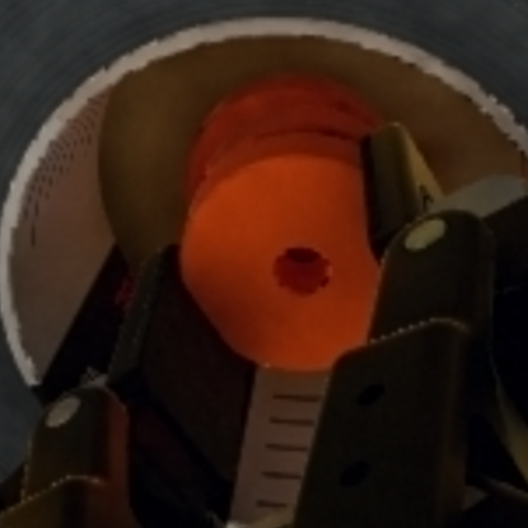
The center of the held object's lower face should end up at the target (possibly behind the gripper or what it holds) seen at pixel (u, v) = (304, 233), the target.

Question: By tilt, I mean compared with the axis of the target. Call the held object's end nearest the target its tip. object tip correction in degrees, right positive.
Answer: 3
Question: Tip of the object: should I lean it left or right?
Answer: Right.
